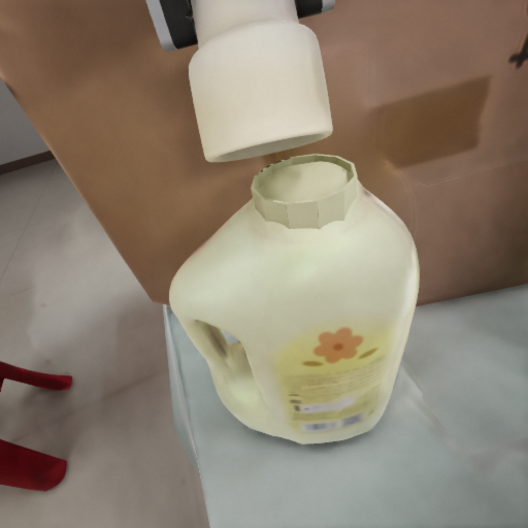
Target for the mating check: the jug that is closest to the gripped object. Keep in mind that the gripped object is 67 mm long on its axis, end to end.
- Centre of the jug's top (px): (302, 175)
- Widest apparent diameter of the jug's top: 107 px
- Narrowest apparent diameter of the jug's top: 47 px
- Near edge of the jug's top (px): (308, 202)
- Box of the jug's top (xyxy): [251, 154, 356, 203]
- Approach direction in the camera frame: [0.18, 0.73, 0.66]
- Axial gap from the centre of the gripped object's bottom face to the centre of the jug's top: 15.6 mm
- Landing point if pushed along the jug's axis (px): (273, 181)
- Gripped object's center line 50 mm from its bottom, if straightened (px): (244, 3)
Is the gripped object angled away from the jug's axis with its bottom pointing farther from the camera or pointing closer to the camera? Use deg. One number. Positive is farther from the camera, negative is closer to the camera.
-24
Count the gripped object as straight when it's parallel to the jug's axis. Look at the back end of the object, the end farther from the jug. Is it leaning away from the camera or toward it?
Away
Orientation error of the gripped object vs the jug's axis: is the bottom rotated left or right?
Right
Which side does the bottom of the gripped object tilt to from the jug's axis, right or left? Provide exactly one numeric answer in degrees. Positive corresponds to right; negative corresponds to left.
2
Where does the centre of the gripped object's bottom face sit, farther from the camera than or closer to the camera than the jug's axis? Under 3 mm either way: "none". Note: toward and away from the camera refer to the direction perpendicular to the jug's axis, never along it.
none
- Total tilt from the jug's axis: 24 deg
